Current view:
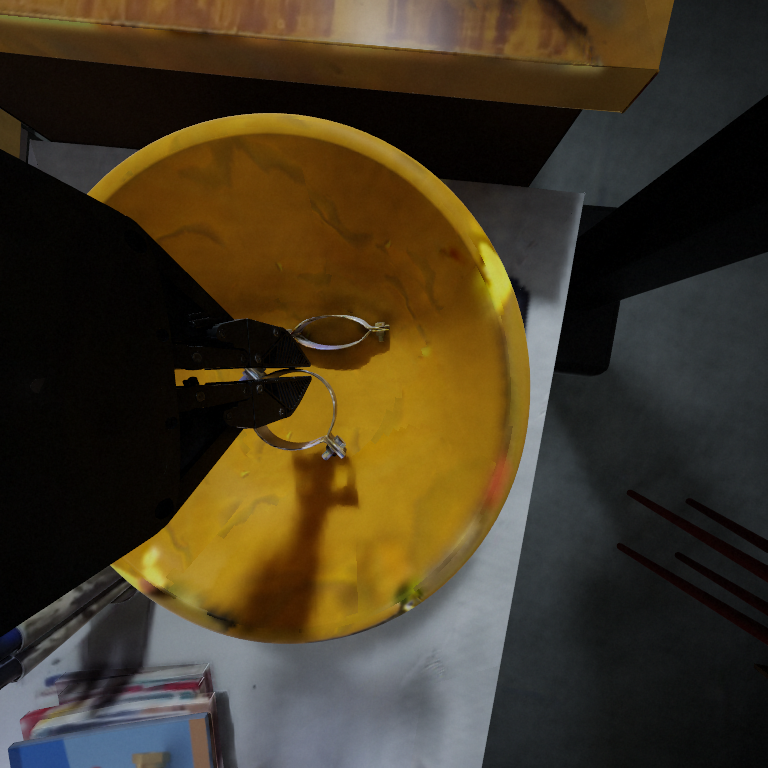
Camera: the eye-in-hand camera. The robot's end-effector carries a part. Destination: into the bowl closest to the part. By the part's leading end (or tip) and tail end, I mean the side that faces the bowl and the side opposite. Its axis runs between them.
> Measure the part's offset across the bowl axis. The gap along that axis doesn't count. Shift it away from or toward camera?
Away

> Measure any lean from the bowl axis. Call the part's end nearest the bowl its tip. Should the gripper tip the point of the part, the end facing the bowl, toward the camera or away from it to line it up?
Toward the camera

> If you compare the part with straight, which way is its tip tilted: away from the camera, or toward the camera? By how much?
Away from the camera, 10 degrees

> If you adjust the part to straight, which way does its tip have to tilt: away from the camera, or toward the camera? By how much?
Toward the camera, 10 degrees

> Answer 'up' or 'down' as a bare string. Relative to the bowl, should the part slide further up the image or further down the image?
up

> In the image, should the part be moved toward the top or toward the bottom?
Top

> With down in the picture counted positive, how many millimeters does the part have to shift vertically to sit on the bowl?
-18.0 mm
